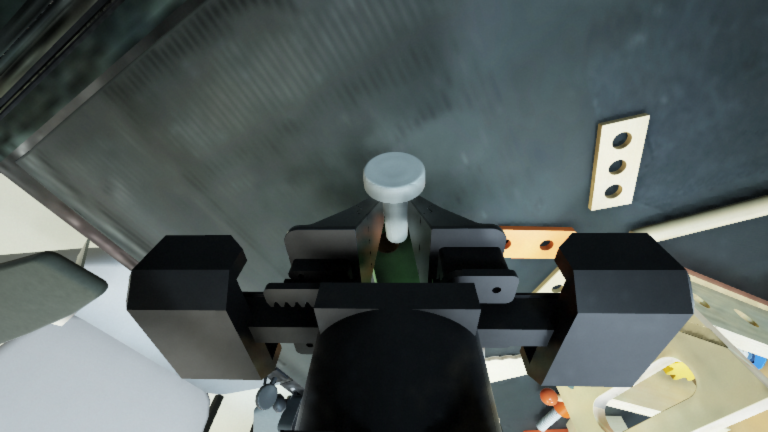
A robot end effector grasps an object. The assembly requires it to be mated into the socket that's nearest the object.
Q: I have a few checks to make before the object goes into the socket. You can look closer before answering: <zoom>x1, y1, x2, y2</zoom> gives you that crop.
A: <zoom>360, 170, 470, 280</zoom>
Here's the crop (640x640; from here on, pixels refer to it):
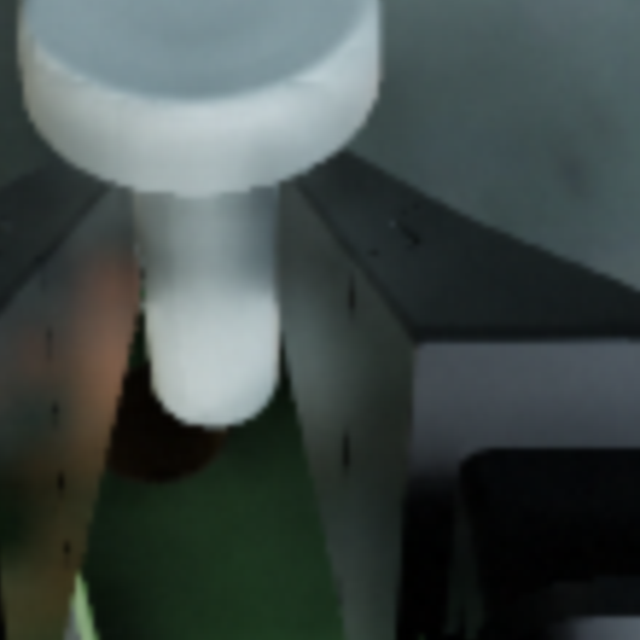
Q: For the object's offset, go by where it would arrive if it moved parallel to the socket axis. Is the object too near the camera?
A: No
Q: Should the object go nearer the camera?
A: Yes
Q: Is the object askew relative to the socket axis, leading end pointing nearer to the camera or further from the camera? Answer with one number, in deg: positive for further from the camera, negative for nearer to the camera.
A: -3
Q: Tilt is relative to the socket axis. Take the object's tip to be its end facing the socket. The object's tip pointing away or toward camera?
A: toward
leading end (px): [214, 380]
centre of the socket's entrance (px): [157, 422]
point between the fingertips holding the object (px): [219, 159]
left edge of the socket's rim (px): [87, 426]
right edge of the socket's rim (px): [226, 418]
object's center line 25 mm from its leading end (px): [207, 222]
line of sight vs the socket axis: 36°
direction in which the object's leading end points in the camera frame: [0.06, 0.69, 0.72]
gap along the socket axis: 5 mm
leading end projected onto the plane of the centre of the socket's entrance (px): [215, 407]
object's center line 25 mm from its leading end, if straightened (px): [209, 231]
